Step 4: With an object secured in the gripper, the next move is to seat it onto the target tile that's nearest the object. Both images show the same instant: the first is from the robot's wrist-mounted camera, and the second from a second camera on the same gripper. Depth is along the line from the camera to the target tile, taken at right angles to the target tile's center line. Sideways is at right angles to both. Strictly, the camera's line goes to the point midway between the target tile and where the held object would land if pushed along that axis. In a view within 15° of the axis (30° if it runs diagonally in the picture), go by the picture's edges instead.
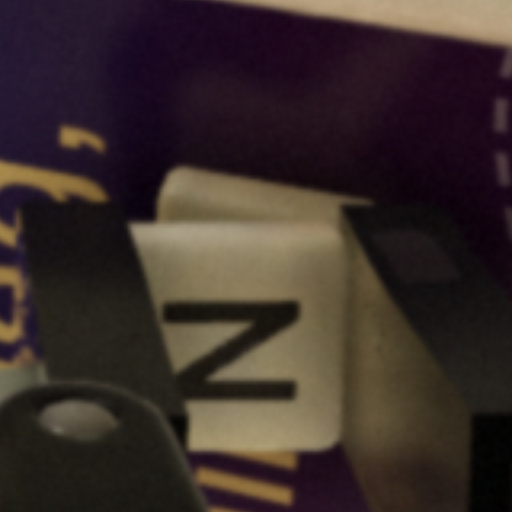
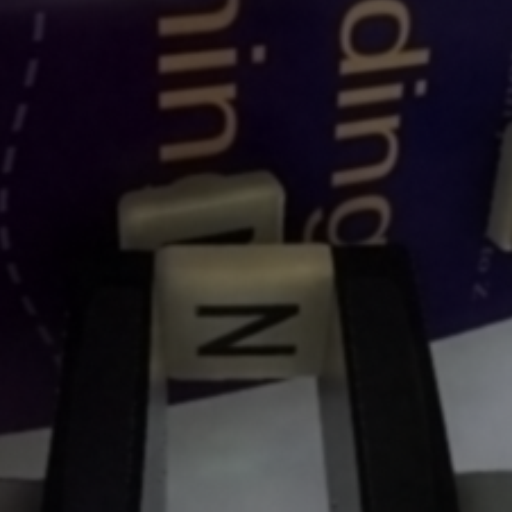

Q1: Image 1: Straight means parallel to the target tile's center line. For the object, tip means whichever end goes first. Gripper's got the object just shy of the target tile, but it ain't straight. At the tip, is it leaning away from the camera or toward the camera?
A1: Away

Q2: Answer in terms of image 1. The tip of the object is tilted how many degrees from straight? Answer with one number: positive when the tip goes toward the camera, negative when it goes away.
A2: -14°

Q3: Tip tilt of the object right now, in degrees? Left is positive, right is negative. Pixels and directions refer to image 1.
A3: +17°

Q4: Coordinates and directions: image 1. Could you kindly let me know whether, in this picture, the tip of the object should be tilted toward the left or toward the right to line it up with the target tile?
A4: The tip should be tilted toward the right.

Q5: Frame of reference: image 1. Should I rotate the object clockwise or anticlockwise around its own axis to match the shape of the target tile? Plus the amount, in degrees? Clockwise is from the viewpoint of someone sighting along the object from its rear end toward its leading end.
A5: 3° clockwise

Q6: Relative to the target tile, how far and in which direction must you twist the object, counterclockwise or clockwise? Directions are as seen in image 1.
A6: Twist it 3° clockwise.

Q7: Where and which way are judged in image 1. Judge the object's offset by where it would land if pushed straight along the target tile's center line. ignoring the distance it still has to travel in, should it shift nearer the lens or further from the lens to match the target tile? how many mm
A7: further from the lens, 1 mm

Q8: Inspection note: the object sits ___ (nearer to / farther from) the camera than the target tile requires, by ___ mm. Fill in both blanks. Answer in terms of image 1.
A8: Nearer to, 1 mm

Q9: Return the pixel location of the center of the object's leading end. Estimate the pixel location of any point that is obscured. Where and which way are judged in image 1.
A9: (221, 326)

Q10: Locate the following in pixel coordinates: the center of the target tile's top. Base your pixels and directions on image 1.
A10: (259, 301)

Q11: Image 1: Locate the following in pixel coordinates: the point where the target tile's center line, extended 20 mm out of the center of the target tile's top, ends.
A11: (216, 446)

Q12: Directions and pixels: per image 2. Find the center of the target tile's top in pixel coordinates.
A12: (208, 267)

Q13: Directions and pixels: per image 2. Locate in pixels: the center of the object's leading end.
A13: (245, 302)

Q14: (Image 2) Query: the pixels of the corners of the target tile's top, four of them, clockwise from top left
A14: (125, 211), (288, 183), (281, 314), (132, 345)

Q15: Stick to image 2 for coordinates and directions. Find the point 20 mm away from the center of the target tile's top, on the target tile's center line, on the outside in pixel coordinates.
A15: (273, 374)

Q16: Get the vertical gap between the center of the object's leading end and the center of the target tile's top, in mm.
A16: 6

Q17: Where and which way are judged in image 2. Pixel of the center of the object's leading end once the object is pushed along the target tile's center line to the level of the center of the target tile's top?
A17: (226, 272)

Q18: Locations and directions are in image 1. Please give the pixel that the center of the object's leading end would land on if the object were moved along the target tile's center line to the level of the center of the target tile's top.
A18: (234, 284)
